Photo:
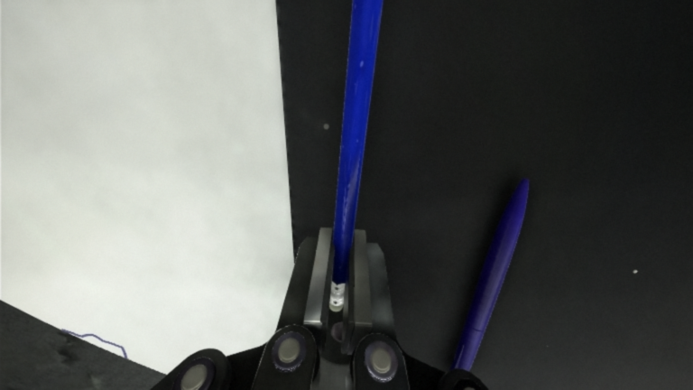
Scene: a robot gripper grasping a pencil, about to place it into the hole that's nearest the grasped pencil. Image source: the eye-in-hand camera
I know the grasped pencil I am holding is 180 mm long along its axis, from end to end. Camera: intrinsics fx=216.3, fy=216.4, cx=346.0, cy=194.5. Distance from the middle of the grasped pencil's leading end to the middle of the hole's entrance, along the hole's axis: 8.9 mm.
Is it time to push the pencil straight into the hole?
No. Tilt the pencil's tail end 6° farther from the camera, pivoting on its leading end. Move the pencil 3.6 mm right and 3.3 mm closer to the camera. Then guide it straight in.
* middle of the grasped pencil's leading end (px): [335, 308]
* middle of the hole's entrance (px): [342, 331]
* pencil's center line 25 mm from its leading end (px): [340, 262]
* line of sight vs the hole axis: 40°
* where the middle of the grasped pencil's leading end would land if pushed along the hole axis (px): [334, 324]
